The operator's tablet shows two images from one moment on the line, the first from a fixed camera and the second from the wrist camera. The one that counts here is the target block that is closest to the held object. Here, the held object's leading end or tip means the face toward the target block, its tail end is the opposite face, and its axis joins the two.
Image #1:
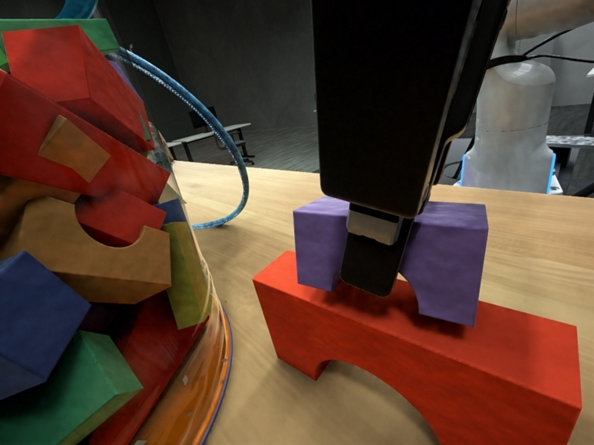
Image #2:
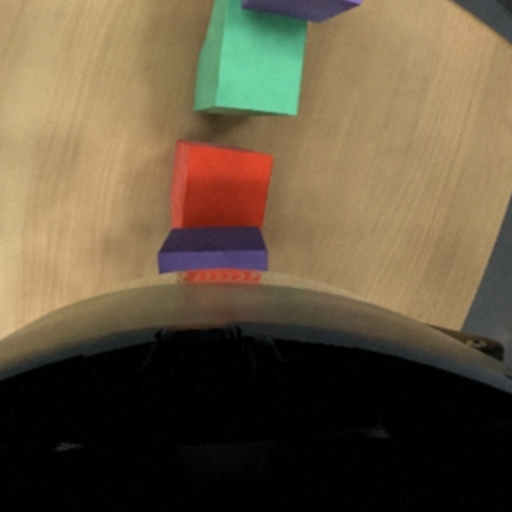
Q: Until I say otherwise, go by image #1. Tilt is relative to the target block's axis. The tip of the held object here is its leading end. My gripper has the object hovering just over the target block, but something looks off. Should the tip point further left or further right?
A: Further right.
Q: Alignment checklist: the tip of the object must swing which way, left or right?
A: right
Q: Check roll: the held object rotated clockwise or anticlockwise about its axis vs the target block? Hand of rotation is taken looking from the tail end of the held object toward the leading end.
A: anticlockwise
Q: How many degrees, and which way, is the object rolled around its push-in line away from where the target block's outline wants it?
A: 9° counterclockwise.
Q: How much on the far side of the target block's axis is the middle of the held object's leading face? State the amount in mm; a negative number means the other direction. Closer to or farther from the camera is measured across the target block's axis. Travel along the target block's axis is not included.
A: -2.6
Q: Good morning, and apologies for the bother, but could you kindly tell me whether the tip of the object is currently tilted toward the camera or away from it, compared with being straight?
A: Toward
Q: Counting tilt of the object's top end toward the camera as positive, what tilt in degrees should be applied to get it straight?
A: 10°
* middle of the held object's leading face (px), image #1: (382, 283)
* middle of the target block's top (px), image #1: (374, 296)
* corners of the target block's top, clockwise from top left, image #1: (250, 279), (287, 249), (577, 324), (584, 411)
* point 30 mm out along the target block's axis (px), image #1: (369, 246)
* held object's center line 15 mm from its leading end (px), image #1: (383, 254)
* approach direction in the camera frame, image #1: [0.19, 0.89, 0.42]
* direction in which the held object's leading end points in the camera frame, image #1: [0.06, 0.96, 0.28]
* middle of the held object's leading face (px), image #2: (218, 309)
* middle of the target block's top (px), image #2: (212, 310)
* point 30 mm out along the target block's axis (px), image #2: (225, 341)
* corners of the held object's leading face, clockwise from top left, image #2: (171, 228), (259, 226), (260, 378), (183, 380)
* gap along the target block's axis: 10.4 mm
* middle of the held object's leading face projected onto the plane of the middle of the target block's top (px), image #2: (214, 300)
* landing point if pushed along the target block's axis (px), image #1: (384, 299)
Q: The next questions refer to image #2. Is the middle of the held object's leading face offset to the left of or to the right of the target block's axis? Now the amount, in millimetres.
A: 2.6 mm right
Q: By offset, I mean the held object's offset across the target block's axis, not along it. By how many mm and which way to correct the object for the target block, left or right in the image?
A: 2.6 mm left
